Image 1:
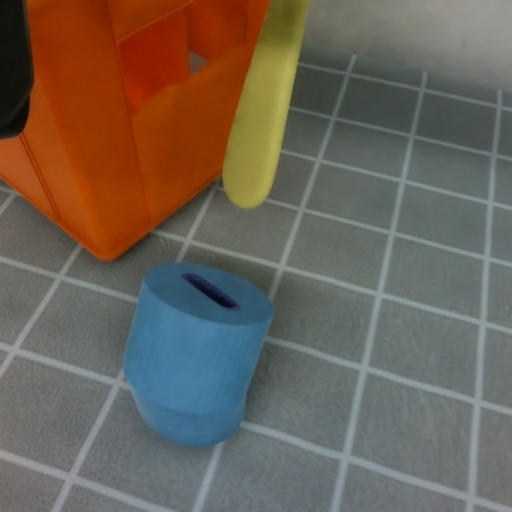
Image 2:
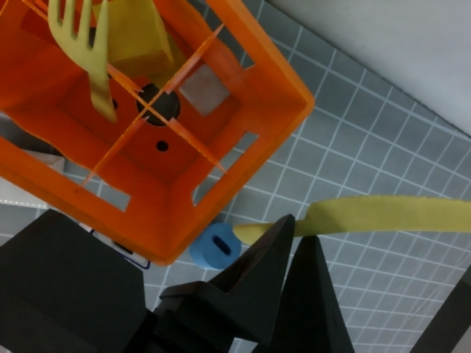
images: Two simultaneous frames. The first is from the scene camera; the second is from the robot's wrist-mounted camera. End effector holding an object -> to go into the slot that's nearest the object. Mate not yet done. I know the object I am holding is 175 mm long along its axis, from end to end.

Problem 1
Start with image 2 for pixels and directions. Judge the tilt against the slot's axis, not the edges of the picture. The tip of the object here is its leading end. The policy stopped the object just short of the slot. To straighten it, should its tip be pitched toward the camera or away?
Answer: Its tip should be pitched toward the camera.
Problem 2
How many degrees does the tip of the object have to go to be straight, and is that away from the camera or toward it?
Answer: 4°, toward the camera
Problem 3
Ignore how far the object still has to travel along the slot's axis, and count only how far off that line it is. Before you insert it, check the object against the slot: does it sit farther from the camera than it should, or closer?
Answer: Farther
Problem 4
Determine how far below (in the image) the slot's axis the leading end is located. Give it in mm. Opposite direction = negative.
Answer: -6.7
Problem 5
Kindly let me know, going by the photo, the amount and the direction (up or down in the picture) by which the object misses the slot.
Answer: Up, 6.7 mm
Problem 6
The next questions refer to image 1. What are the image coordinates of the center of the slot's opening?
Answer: (210, 290)
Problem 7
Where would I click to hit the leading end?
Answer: (239, 206)
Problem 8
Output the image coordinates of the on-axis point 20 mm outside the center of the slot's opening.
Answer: (226, 238)
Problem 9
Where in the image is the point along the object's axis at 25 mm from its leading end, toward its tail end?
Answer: (257, 134)
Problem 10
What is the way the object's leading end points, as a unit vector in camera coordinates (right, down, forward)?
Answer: [-0.23, 0.91, 0.35]
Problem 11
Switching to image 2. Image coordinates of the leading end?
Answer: (237, 235)
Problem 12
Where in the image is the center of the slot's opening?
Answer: (222, 245)
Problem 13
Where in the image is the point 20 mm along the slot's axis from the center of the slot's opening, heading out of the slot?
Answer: (231, 244)
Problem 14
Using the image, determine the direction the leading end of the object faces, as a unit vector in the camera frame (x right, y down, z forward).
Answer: [-0.44, 0.28, 0.86]
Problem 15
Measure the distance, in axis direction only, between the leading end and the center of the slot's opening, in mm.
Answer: 30.2
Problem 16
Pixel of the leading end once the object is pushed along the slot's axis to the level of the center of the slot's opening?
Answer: (223, 238)
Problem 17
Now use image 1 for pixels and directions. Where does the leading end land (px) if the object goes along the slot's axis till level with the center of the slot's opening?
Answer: (216, 284)
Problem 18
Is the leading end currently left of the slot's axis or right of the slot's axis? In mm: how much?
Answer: 1.2 mm right
